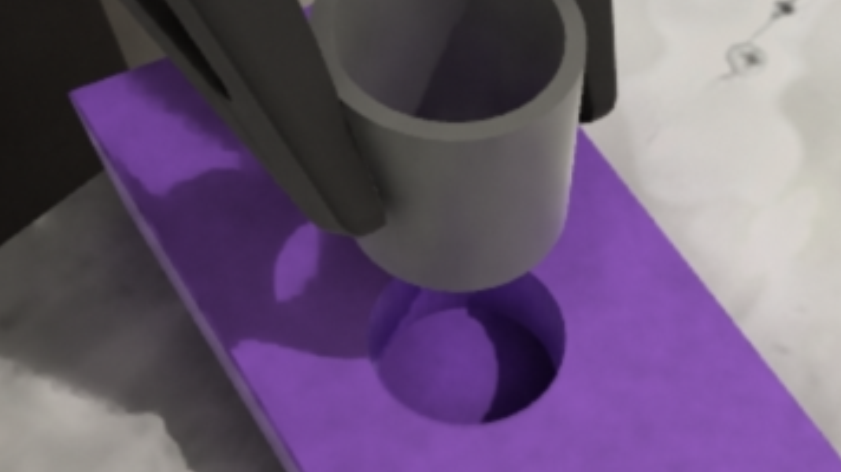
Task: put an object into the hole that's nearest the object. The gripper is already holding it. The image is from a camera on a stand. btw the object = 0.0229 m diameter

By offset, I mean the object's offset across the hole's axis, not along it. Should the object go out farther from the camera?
No

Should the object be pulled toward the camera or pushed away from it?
pulled

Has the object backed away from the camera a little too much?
Yes

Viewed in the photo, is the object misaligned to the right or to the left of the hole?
Left

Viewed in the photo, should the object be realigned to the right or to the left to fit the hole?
Right
